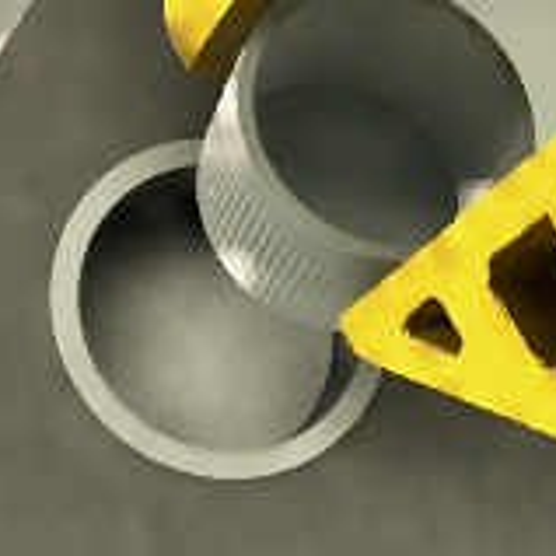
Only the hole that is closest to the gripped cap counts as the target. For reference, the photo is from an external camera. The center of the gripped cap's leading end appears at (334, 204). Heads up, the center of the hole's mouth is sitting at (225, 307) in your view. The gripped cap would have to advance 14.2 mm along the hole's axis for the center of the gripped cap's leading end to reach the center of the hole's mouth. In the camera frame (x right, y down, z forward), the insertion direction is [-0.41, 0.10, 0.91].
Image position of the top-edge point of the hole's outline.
(228, 165)
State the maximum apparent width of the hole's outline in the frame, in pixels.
299 px
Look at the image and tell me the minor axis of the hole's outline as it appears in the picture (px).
275 px
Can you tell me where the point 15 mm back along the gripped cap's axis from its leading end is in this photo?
(375, 138)
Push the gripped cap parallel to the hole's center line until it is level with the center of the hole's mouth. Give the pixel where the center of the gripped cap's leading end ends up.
(293, 239)
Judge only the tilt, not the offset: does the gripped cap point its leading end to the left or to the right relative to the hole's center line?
right
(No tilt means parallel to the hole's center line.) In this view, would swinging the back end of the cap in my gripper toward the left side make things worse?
Yes
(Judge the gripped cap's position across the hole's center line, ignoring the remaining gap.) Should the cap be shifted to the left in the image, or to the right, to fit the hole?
It should be shifted to the left.
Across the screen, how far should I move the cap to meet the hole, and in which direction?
6.9 mm to the left
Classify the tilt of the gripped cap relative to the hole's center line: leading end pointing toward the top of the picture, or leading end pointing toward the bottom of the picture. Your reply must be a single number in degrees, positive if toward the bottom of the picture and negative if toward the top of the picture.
8
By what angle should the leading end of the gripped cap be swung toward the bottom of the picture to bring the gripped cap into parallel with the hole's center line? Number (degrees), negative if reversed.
-8
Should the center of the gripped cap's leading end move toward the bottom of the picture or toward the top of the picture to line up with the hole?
down
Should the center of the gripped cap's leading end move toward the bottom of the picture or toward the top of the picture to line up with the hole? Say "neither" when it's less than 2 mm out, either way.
down
